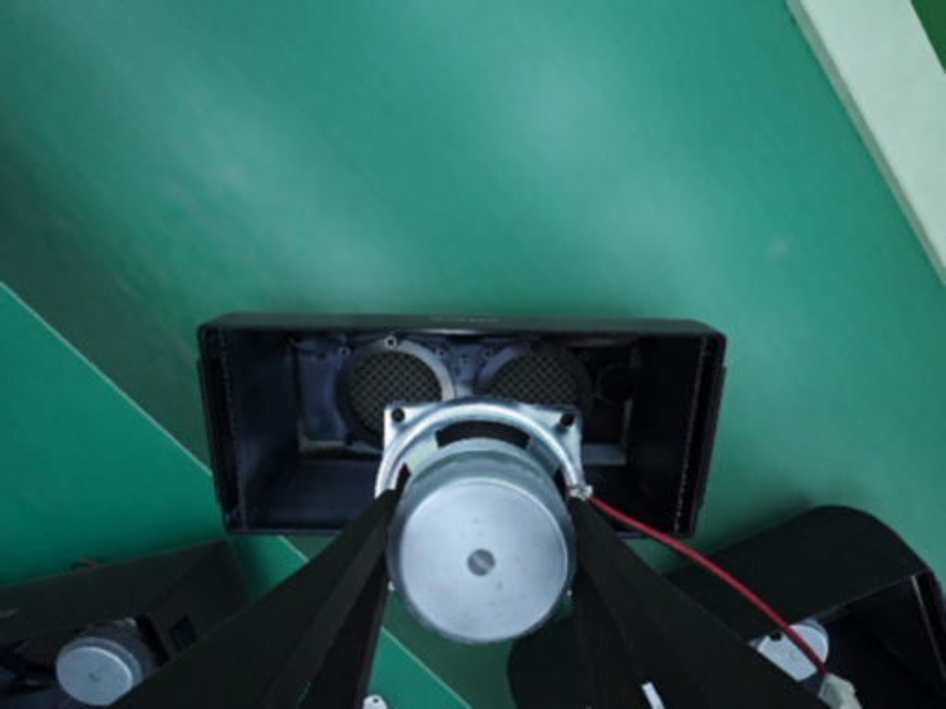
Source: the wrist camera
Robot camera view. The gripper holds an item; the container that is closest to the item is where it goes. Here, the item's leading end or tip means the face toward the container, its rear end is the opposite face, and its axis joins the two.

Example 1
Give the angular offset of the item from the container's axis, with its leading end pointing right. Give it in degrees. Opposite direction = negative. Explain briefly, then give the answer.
Leading end at (480, 495)
50 mm back along its center line: (482, 608)
If it were straight, that would be at (487, 642)
The difference has a component of 5.3 px left
At about 5.1 px/mm, that's 5.3 / 5.1 = 1.0 mm
Its rear end leans asin(1.0 / 50) = 1° that way, so its leading end points right
Answer: +1
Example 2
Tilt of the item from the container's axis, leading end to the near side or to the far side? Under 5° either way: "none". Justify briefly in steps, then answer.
Leading end at (480, 495)
50 mm back along its center line: (482, 608)
If it were straight, that would be at (487, 642)
The difference has a component of 31.8 px to the near side
At about 4.19 px/mm, that's 31.8 / 4.19 = 7.6 mm
Its rear end leans asin(7.6 / 50) = 9° that way, so its leading end points to the far side
Answer: far side
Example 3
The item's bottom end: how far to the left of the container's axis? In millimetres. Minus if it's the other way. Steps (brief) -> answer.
Leading end at (480, 495), container at (462, 439)
Gap along the axis ≈ 40.0 mm
Pushed straight in, it lands at (477, 441)
Its miss has a component of 15.5 px right
Scale that way ≈ 2.32 px/mm
Offset = 15.5 / 2.32 = 6.7 mm
Answer: -6.7
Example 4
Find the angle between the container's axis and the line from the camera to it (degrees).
25°
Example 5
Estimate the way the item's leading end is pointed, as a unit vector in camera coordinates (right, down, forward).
[0.01, -0.06, 1.00]
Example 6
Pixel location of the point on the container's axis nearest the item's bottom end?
(459, 492)
